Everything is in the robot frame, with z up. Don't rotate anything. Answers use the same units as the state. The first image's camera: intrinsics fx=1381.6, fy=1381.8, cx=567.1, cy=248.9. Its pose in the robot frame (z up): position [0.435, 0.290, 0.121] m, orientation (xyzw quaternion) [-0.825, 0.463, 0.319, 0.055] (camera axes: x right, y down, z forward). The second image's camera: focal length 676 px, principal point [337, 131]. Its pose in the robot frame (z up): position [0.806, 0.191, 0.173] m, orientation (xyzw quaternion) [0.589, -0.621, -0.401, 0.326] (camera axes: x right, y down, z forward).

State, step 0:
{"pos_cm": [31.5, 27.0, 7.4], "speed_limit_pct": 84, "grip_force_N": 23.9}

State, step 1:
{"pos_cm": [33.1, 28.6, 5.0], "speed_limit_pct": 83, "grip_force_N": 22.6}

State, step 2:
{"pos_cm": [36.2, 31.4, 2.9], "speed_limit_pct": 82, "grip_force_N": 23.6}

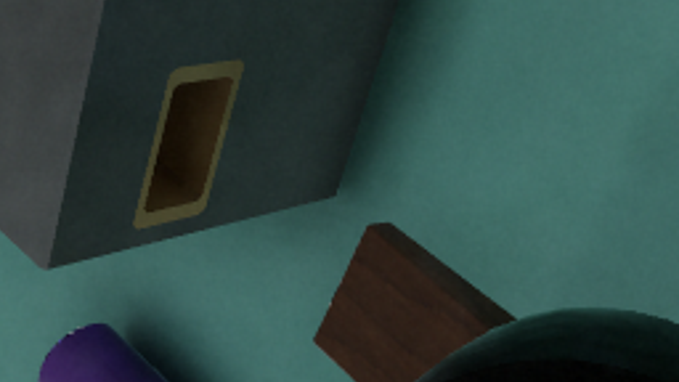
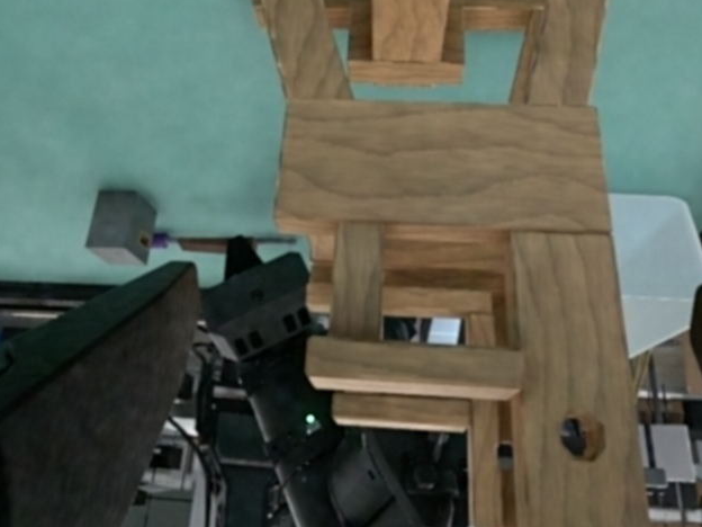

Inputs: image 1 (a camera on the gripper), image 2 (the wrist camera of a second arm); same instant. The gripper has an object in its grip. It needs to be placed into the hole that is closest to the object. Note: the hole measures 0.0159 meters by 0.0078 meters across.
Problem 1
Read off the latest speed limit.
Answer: 82%

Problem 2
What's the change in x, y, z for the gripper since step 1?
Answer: [3.1, 2.8, -2.1]
